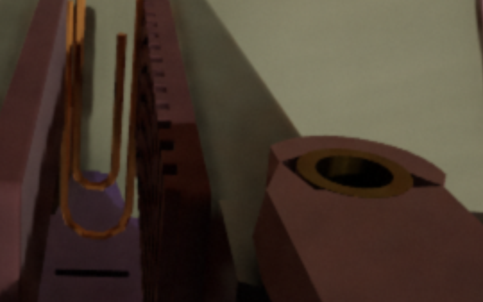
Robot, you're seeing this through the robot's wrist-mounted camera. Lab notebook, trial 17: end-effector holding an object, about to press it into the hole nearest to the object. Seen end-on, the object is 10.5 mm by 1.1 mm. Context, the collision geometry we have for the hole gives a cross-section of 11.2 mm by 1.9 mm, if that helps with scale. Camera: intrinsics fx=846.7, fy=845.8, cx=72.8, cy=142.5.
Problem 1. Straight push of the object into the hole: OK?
No. Twist the object 6° counterclockwise, as seen from its rear end. Then guide it straight in.
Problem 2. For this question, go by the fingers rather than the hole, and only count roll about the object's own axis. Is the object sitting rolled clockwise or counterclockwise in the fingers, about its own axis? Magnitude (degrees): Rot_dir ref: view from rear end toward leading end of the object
Clockwise, 5°
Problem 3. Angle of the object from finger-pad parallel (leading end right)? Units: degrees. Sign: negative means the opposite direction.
0
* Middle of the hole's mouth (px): (91, 273)
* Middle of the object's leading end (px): (94, 238)
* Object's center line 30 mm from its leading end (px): (103, 37)
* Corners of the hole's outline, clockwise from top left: (53, 268), (130, 270), (130, 277), (53, 275)
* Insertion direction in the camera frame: [-0.02, 0.92, 0.38]
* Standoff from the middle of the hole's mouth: 6 mm
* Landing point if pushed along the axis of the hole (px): (93, 272)
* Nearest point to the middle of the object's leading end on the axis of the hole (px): (92, 239)
